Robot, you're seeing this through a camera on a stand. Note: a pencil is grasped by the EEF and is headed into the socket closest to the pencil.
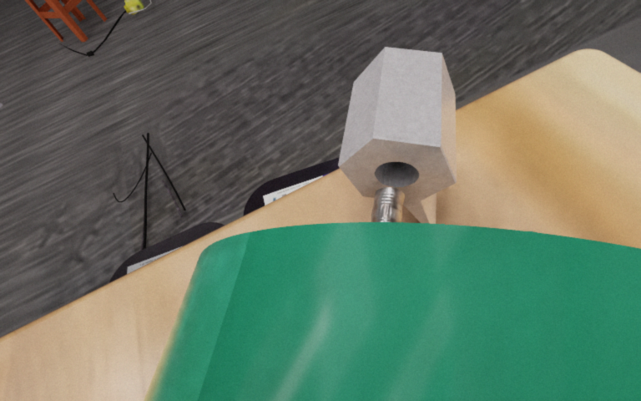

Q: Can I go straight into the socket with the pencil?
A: Yes. It's lined up and straight, so push it straight in.
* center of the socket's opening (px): (396, 175)
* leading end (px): (389, 195)
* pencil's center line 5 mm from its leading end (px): (387, 211)
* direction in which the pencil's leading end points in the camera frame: [0.19, -0.85, 0.49]
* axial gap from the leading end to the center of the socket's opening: 7.7 mm
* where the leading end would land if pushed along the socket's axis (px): (391, 172)
